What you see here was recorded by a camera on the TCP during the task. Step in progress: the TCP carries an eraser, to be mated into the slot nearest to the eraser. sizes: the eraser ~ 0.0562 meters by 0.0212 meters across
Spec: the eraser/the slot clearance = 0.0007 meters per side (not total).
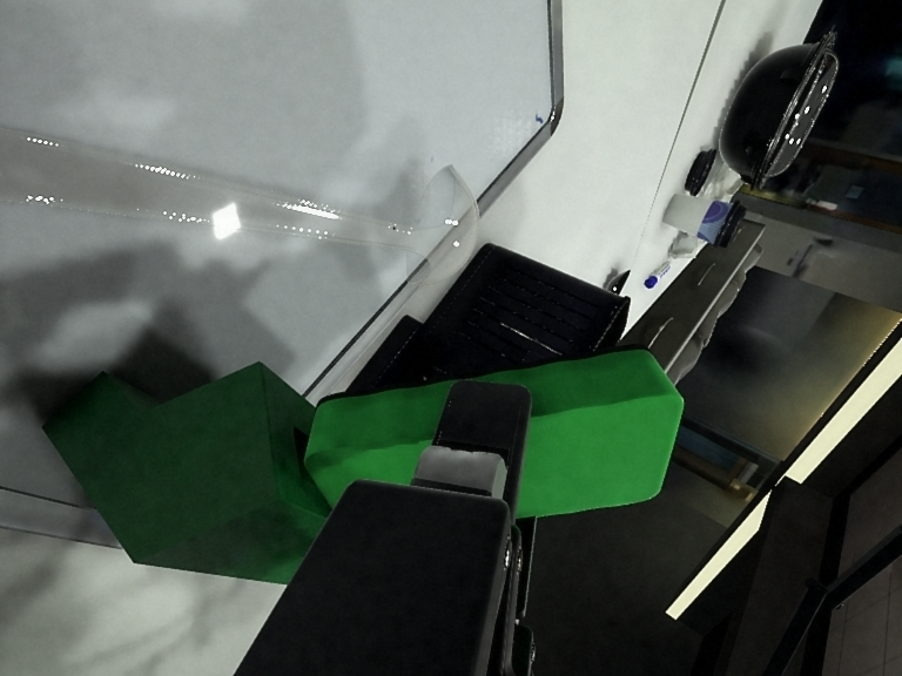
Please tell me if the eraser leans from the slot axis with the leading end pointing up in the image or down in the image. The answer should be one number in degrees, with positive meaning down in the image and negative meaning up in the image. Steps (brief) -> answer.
Leading end at (333, 477)
50 mm back along its center line: (488, 452)
If it were straight, that would be at (476, 413)
The difference has a component of 39.7 px down in the image
At about 3.23 px/mm, that's 39.7 / 3.23 = 12.3 mm
Its rear end leans asin(12.3 / 50) = 14° that way, so its leading end points up in the image
Final answer: -14

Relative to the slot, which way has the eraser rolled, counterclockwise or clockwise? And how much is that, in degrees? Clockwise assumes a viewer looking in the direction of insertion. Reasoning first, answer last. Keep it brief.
Across its leading end, its midline runs from (329, 508) to (336, 449)
Matched to the slot, that would run from (332, 511) to (334, 446)
So it's rolled about 15° clockwise
Final answer: 15° clockwise

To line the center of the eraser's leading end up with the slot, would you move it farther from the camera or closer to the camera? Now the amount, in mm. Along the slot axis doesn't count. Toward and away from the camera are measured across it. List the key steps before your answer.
Leading end at (333, 477), slot at (337, 480)
Gap along the axis ≈ 5.9 mm
Pushed straight in, it lands at (316, 484)
Its miss has a component of 20.8 px closer to the camera
Scale that way ≈ 1.07 px/mm
Offset = 20.8 / 1.07 = 19.4 mm
Final answer: 19.4 mm farther
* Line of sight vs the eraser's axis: 71°
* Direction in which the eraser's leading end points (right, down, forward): [-0.98, 0.17, 0.04]
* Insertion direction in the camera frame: [-0.91, 0.40, 0.00]
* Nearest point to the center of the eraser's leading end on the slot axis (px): (352, 473)
